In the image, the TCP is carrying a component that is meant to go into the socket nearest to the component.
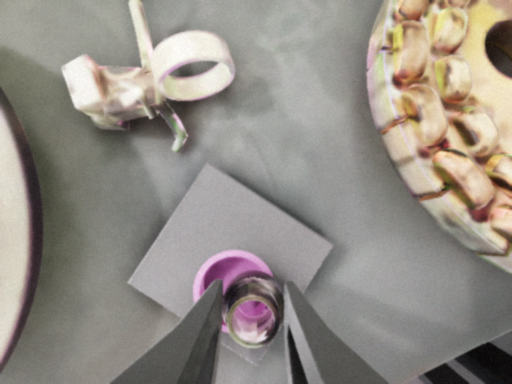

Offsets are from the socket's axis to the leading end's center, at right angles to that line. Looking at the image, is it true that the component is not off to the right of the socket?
No
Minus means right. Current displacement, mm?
-8 mm
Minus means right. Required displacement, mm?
8 mm
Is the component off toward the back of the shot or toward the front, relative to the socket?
Toward the back
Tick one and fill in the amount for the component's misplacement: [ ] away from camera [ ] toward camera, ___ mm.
Away from camera, 2 mm
